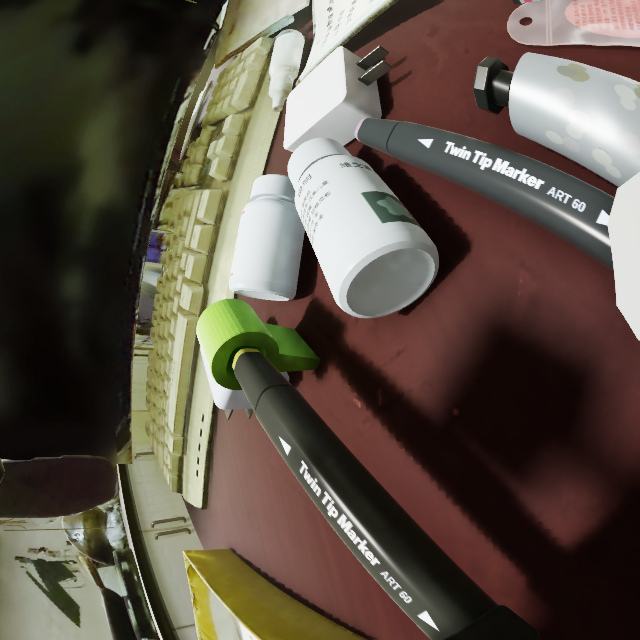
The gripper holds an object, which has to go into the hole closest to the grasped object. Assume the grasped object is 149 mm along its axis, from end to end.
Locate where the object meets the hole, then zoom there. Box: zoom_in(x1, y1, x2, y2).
zoom_in(180, 300, 340, 460)
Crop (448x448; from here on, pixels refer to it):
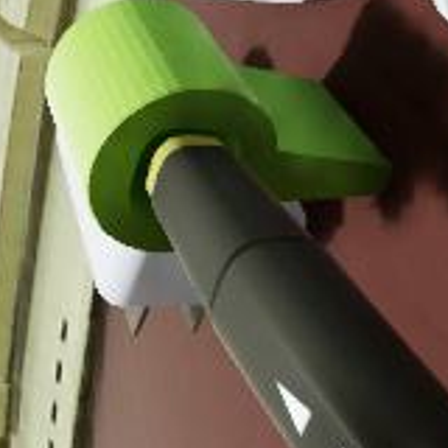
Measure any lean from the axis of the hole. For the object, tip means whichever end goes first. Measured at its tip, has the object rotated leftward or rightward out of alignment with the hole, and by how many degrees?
Leftward, 3.6°
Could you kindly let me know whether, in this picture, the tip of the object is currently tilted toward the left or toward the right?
The tip is tilted toward the left.
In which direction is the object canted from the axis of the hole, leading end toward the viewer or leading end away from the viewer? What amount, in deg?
toward, 1.4°
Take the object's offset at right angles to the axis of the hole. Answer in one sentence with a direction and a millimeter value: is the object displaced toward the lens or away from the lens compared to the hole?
It is displaced 2.6 mm toward the lens.
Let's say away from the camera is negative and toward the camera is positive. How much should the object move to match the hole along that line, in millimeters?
-2.6 mm
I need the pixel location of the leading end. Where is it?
[183, 166]
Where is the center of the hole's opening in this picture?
[185, 175]
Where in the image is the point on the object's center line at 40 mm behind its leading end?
[329, 369]
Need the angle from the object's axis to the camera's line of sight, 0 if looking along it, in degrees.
42.8°
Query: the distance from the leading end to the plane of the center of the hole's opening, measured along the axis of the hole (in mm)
1.2 mm
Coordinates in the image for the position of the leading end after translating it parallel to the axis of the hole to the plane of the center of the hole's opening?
[181, 161]
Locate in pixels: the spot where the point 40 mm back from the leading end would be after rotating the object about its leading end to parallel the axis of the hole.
[307, 377]
